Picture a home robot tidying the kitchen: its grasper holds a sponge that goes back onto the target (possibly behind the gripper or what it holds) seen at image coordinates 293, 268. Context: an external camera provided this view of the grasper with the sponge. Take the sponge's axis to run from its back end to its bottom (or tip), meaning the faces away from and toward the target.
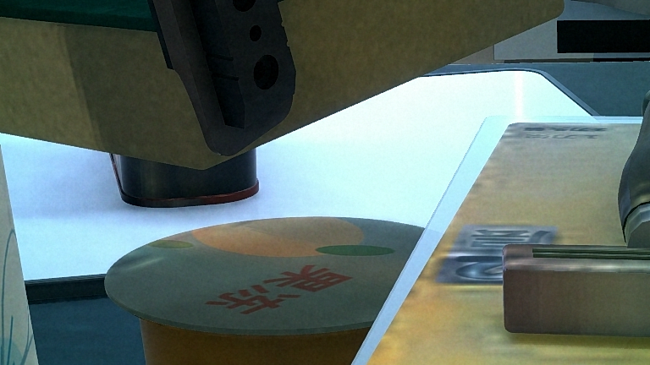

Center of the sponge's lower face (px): [274, 73]
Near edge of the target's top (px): [296, 329]
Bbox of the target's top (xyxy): [104, 216, 482, 330]
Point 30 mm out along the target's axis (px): [287, 135]
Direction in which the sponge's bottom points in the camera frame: [0.13, 0.94, 0.31]
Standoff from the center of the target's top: 44 mm
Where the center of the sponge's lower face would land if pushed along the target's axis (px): [283, 270]
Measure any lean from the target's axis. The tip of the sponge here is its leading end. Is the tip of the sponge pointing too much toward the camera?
No
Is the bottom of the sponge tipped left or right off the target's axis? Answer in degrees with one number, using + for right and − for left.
5
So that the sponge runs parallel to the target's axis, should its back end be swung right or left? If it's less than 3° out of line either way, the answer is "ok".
Right
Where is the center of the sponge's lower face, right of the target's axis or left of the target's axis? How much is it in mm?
2 mm left
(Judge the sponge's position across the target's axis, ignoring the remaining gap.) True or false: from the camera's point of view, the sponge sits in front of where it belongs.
True
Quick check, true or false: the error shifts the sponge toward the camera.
True
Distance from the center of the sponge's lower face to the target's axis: 2 mm
